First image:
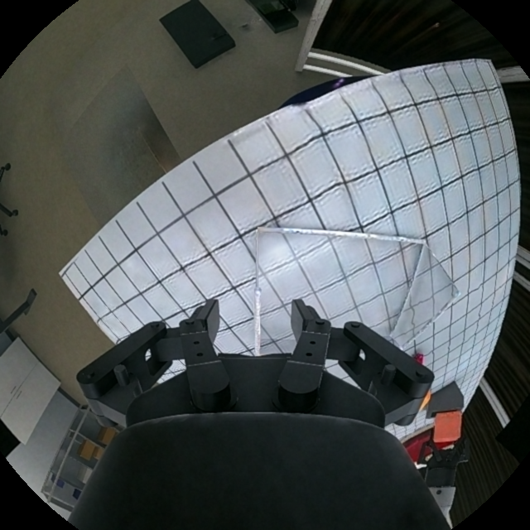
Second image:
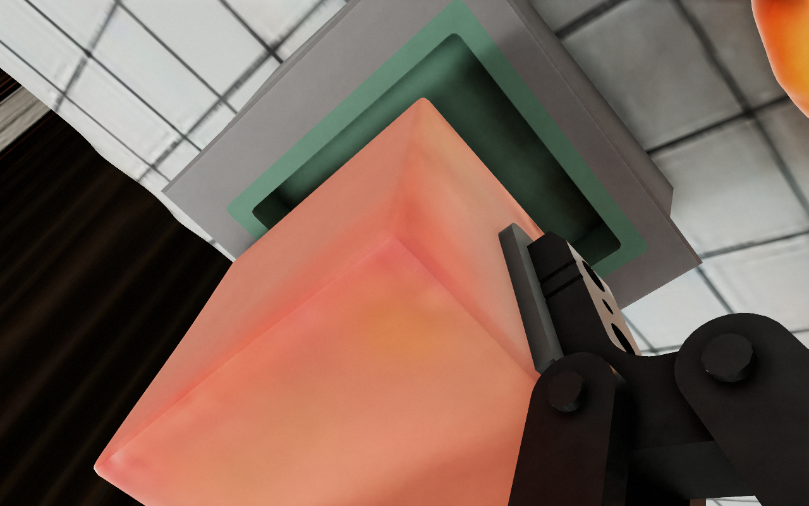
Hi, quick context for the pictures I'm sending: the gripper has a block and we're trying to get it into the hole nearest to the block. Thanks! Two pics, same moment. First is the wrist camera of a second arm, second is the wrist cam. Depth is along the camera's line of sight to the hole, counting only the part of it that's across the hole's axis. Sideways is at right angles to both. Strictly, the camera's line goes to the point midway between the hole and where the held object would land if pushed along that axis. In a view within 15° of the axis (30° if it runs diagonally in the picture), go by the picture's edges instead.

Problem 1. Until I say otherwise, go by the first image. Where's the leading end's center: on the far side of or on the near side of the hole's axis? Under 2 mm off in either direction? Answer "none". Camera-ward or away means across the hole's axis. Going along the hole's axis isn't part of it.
Near side

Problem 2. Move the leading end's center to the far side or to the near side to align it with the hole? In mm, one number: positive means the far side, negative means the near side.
3.9

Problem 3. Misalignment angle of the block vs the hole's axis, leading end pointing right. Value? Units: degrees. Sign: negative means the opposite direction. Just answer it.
0

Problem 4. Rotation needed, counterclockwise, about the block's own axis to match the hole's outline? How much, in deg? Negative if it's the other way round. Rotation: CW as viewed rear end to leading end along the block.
-1
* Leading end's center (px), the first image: (447, 414)
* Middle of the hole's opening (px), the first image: (443, 413)
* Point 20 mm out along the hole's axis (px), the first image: (442, 420)
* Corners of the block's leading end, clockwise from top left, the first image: (436, 413), (461, 410), (457, 416), (434, 418)
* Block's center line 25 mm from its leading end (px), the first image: (447, 423)
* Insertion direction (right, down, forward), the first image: [0.36, -0.65, 0.66]
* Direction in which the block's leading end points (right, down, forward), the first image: [0.36, -0.65, 0.67]
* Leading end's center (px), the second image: (412, 278)
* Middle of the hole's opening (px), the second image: (434, 229)
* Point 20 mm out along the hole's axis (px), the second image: (432, 268)
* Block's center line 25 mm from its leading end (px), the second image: (404, 336)
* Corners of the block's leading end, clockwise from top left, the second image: (230, 262), (424, 93), (597, 293), (402, 412)
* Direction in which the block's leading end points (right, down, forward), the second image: [0.08, -0.49, 0.87]
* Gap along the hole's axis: 5.4 mm
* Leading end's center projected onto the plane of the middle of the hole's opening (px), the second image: (413, 267)
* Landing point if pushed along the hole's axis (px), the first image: (447, 413)

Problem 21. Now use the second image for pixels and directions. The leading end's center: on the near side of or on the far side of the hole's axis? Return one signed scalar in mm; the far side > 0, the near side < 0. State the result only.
12.3

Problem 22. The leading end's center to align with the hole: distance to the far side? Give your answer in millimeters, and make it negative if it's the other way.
-12.3
